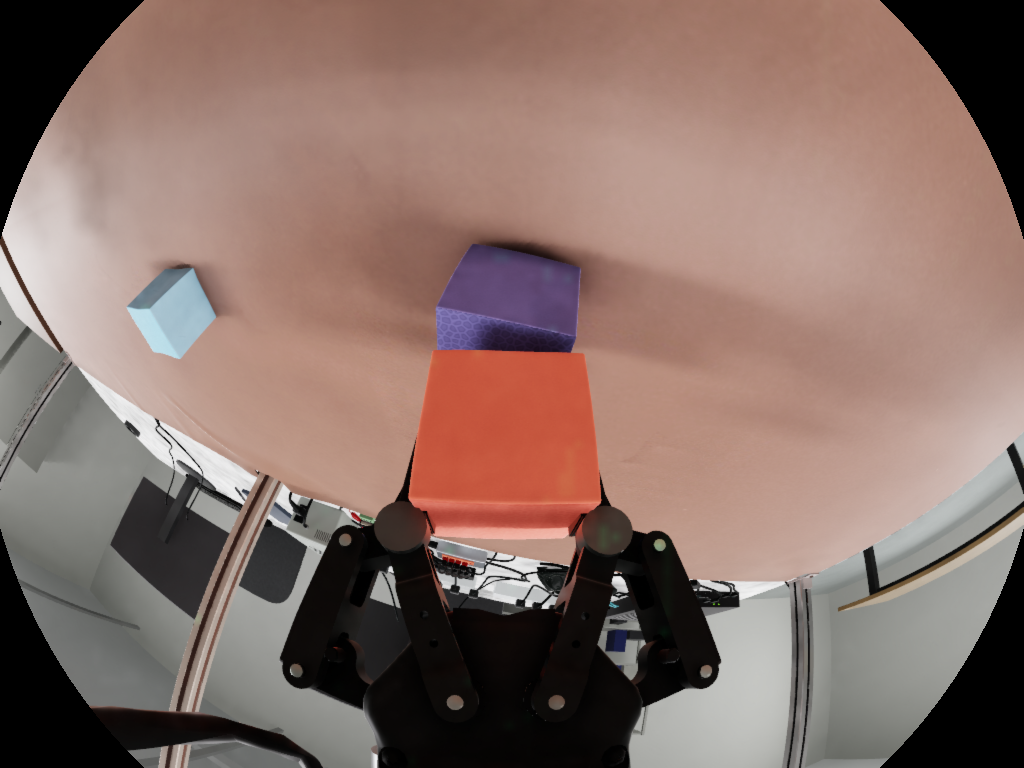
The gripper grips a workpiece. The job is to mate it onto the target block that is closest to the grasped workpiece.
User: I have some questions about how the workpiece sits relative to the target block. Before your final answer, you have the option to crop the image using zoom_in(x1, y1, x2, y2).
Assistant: zoom_in(380, 270, 720, 610)
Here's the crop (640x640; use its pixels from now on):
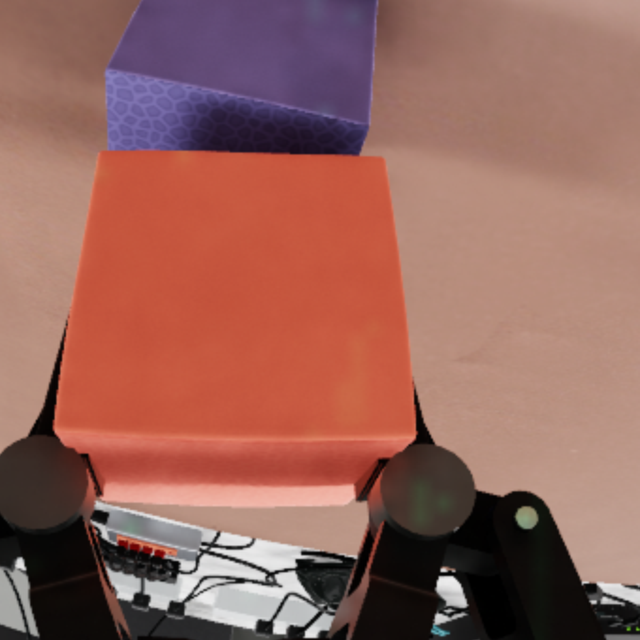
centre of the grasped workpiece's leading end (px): [234, 230]
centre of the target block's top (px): [221, 189]
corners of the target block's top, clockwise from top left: [102, 68], [371, 126], [316, 285], [109, 237]
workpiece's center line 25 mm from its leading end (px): [233, 324]
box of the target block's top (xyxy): [102, 68, 371, 285]
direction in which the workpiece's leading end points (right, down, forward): [0.00, -0.82, 0.57]
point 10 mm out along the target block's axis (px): [212, 219]
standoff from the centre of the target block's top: 9.7 mm
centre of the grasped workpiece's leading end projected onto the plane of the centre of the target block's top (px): [242, 201]
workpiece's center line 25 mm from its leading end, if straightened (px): [211, 315]
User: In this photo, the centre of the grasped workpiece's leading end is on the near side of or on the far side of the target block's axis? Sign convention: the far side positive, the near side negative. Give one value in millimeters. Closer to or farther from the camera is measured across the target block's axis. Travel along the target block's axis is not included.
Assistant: 2.2
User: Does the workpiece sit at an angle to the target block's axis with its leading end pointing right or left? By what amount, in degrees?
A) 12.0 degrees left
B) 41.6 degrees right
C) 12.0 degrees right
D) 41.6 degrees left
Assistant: A
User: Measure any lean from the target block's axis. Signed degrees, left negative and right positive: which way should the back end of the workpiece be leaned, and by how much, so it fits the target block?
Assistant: -12.0°
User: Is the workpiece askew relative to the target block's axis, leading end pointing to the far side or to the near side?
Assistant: near side
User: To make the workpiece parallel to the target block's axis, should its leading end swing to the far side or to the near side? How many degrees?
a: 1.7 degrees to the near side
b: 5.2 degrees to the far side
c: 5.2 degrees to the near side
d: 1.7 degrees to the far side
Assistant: b
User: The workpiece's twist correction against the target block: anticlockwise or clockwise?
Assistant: The twist correction is clockwise.
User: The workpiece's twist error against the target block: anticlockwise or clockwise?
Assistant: The twist error is anticlockwise.
